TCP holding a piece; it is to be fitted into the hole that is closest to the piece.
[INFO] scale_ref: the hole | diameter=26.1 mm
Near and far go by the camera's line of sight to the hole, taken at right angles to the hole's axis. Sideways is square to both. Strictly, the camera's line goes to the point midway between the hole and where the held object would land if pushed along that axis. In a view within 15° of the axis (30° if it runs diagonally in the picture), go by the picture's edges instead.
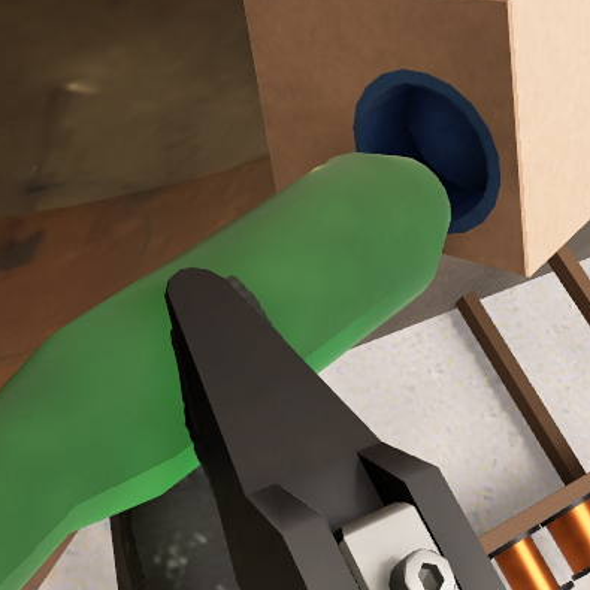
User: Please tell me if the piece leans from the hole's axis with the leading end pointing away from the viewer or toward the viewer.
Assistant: Away
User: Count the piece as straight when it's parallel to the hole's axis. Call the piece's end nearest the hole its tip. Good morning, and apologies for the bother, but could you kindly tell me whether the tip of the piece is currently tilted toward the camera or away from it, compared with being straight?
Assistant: Away
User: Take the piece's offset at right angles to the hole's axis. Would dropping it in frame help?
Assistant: No
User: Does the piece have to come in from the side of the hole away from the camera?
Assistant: No
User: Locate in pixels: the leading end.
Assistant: (408, 202)
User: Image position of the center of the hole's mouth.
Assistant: (423, 153)
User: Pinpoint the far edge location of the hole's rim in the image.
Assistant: (381, 184)
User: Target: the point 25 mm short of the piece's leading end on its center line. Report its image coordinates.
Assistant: (314, 266)
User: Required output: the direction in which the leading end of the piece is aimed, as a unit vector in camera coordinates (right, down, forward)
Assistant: [0.56, -0.32, 0.76]
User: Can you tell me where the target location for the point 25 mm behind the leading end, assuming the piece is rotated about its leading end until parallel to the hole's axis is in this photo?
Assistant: (308, 276)
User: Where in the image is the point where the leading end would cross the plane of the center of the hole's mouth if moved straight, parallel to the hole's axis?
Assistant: (455, 168)
